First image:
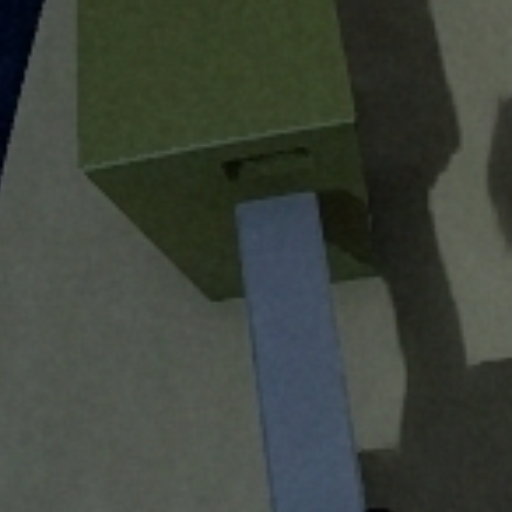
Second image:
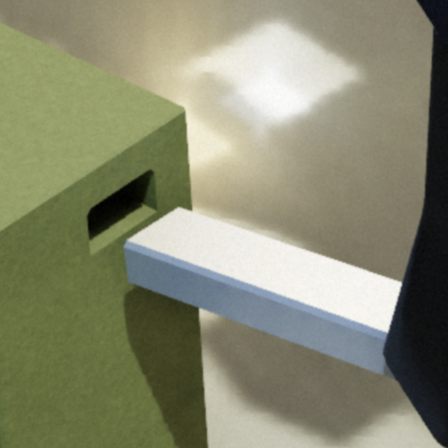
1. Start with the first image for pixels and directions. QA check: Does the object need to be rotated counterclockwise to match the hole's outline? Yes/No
Yes
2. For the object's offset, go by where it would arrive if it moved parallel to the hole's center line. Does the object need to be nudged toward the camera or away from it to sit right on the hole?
Toward it
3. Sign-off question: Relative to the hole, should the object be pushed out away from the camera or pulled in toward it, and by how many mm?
In toward the camera, 3 mm
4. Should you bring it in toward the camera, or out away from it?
In toward the camera
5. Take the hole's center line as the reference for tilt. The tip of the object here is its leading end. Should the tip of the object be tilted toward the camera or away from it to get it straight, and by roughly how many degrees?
Toward the camera, 6.7°
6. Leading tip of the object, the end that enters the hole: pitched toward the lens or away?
Away
